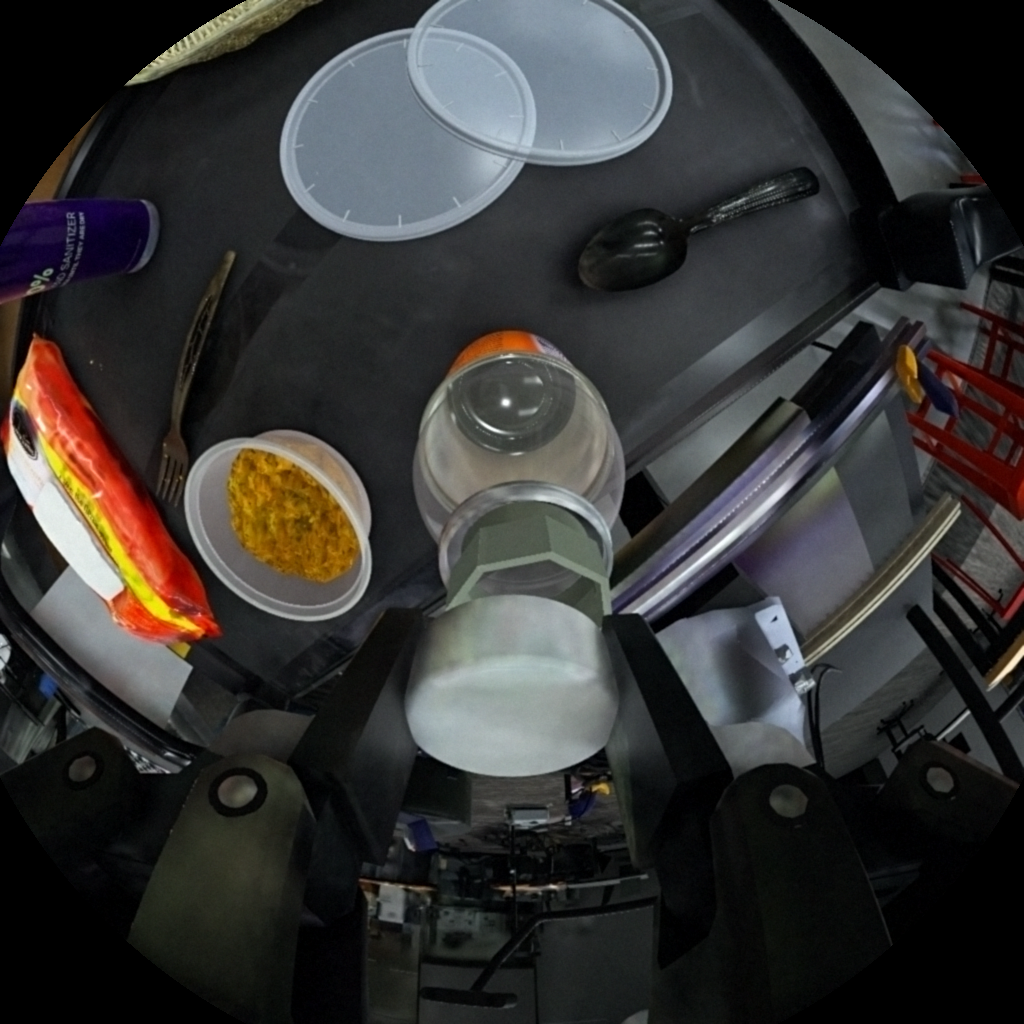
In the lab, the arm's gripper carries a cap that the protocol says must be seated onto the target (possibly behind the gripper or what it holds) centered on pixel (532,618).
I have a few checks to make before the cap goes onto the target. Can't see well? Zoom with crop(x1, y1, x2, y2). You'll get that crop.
crop(330, 470, 650, 790)
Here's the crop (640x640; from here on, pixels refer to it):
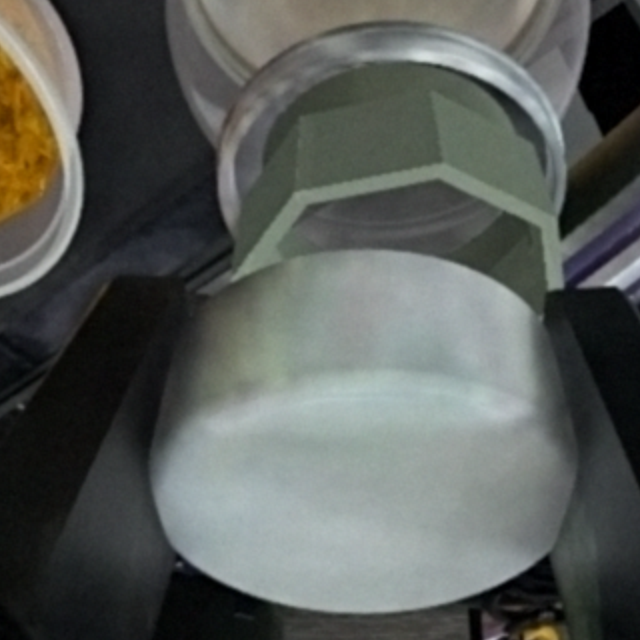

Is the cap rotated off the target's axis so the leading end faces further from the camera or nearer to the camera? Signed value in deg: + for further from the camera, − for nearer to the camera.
5

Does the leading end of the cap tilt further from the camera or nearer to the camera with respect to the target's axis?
further

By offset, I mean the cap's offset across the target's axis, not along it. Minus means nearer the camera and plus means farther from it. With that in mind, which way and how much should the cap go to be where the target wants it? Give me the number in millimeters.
-8.5 mm

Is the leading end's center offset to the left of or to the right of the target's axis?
left

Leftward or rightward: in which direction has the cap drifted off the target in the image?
Leftward

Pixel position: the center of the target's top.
[404, 297]

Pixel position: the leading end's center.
[364, 397]

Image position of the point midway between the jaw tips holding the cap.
[367, 379]

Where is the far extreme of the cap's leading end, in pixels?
[372, 501]

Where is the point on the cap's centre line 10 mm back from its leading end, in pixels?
[365, 490]

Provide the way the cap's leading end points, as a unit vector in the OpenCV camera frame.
[-0.01, -0.46, 0.89]

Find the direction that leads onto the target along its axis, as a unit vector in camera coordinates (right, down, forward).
[-0.02, -0.53, 0.85]

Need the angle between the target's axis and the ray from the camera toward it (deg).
48°

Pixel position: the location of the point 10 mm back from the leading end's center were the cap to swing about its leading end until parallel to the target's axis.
[366, 495]

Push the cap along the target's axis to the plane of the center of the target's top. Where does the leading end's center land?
[363, 360]
